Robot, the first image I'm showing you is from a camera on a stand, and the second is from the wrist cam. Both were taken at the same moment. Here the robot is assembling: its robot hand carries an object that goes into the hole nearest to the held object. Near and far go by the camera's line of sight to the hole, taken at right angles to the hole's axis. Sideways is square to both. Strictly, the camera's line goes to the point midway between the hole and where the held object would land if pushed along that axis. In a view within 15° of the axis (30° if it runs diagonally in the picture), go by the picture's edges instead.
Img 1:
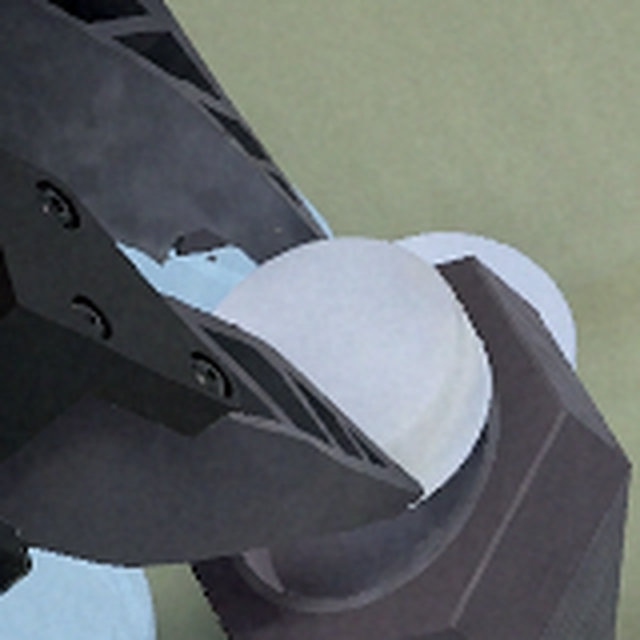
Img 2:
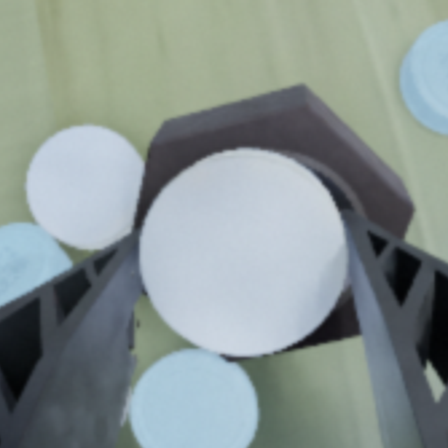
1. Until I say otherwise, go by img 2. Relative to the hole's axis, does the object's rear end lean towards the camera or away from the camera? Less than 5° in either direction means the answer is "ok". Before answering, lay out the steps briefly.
If it were straight, the object would be seen about 28° from end-on
It's seen about 13° from end-on
Its rear end leans 28 - 13 = 15° towards the camera, so its leading end points away from the camera
=> Towards
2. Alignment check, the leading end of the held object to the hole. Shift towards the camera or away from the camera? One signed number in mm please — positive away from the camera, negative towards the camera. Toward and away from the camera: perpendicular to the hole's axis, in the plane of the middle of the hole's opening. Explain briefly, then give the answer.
Img 2: leading end at [247, 243], hole at [264, 248]
Img 1: leading end at [355, 410], hole at [357, 460]
Let g be the gap along the axis, d the offset away from img 2's camera, and s the offset to the right in img 2
s ≈ -3.0 mm
In img 2 it looks -0.6 mm out along the axis: 0.47 g + 0.88 d + 0.02 s = -0.6
In img 1 it looks 3.7 mm out along the axis: 0.68 g + 0.45 d - 0.58 s = 3.7
Solving: g = 5.1 mm, d = -3.3 mm
=> 3.3
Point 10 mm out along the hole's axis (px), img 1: [310, 423]
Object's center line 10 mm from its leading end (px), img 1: [328, 362]
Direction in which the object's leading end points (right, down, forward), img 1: [0.30, 0.55, 0.78]
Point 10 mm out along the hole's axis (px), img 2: [262, 276]
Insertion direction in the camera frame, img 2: [0.10, -0.22, 0.97]
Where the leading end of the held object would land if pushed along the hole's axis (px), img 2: [249, 230]
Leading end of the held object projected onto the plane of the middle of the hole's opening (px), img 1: [379, 428]
